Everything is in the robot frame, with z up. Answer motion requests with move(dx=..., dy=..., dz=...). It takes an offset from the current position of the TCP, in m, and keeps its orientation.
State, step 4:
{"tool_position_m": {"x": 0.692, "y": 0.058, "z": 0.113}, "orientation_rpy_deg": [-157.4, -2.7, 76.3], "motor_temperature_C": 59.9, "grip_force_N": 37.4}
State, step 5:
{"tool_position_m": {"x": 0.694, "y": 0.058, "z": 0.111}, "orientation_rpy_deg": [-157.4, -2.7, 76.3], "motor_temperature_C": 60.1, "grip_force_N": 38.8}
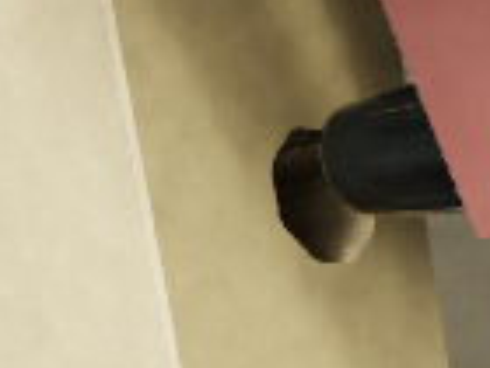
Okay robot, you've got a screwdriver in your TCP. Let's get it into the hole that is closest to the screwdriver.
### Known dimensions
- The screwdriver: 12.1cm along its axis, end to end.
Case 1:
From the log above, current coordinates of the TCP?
{"x": 0.694, "y": 0.058, "z": 0.111}
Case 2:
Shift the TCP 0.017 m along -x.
move(dx=-0.017, dy=0.000, dz=0.000)
